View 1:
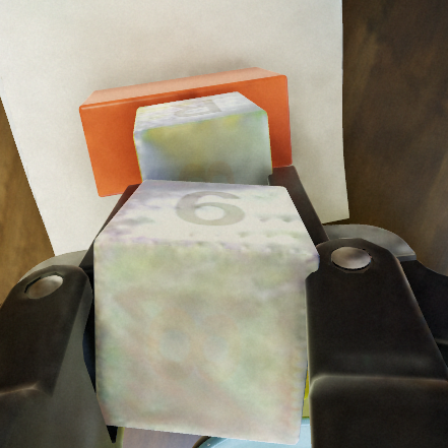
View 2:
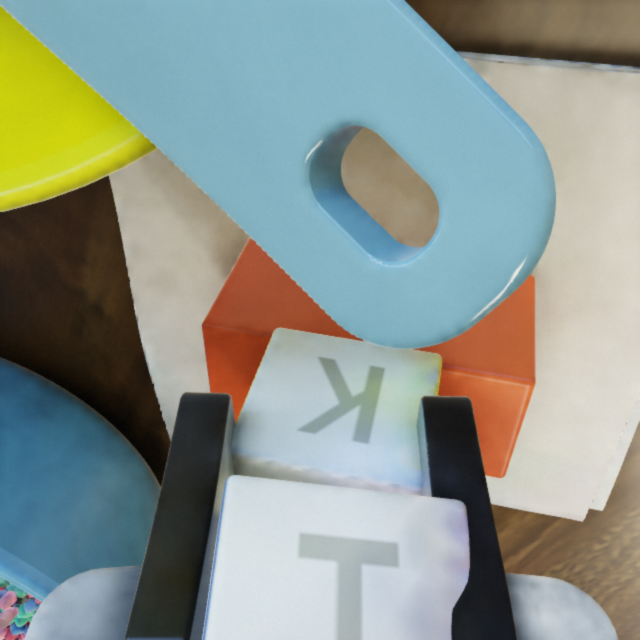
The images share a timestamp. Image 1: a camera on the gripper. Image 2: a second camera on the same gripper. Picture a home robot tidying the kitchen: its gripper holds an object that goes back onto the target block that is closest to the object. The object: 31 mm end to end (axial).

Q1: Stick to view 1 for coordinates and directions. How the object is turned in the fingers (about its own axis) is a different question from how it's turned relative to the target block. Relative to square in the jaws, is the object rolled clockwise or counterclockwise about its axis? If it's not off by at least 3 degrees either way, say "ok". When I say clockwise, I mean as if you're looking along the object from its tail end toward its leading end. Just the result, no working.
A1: clockwise
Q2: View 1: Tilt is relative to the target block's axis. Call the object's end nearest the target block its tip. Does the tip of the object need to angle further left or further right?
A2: Further left
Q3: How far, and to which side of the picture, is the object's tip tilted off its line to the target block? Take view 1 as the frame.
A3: 9.8° to the right
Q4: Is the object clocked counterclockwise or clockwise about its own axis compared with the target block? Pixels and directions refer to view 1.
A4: clockwise
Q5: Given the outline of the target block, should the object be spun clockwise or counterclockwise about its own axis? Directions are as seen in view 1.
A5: counterclockwise
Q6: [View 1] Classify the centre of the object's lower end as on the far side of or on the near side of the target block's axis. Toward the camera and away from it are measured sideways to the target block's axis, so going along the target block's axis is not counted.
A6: far side
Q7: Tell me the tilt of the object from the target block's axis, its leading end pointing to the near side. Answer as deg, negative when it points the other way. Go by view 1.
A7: -8.6
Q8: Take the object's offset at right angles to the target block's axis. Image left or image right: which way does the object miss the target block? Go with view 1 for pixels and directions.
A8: Image left
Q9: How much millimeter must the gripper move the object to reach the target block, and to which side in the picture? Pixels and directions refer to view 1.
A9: 5 mm to the right
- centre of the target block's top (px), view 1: [210, 184]
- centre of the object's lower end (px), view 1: [210, 248]
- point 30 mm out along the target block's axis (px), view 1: [241, 258]
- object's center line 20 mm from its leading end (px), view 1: [204, 303]
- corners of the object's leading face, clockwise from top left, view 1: [143, 176], [287, 185], [275, 316], [141, 304]
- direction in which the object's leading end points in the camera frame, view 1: [0.09, -0.20, 0.98]
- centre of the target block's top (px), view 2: [320, 527]
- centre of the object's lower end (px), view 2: [327, 535]
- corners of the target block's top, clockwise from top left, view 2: [221, 451], [426, 491], [406, 594], [236, 556]
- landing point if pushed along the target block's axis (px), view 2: [338, 489]
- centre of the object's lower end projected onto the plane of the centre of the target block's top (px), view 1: [205, 230]
